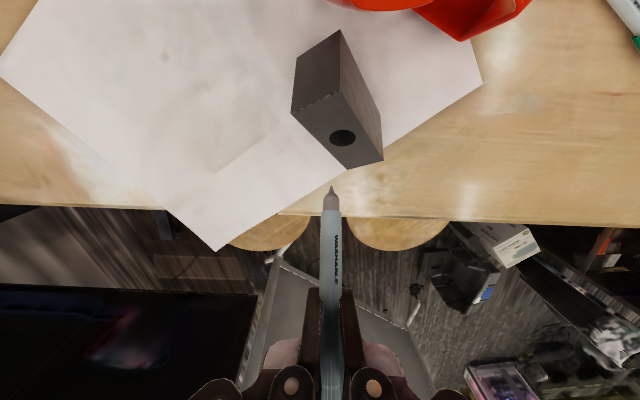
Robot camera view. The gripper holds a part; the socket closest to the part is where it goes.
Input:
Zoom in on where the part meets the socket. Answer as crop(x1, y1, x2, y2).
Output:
crop(270, 100, 450, 280)
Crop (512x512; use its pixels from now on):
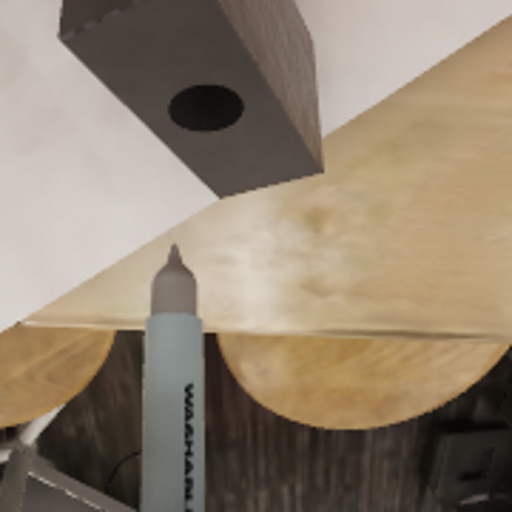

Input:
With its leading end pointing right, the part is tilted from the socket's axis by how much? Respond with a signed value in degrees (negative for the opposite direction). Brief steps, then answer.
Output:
Leading end at (174,244)
30 mm back along its center line: (173,405)
If it were straight, that would be at (171,404)
The difference has a component of 1.6 px right
At about 5.83 px/mm, that's 1.6 / 5.83 = 0.3 mm
Its tail end leans asin(0.3 / 30) = 1° that way, so its leading end points left
So: -1

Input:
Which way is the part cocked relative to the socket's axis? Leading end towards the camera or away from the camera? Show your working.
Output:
If it were straight, the part would be seen about 66° from end-on
It's seen about 69° from end-on
Its tail end leans 69 - 66 = 3° away from the camera, so its leading end points towards the camera
So: Towards
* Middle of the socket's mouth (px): (205,109)
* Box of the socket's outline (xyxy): [168, 84, 243, 132]
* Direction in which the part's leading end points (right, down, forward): [0.03, -0.95, 0.30]
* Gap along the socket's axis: 30.8 mm
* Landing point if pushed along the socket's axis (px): (177,108)
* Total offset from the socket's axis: 5.8 mm
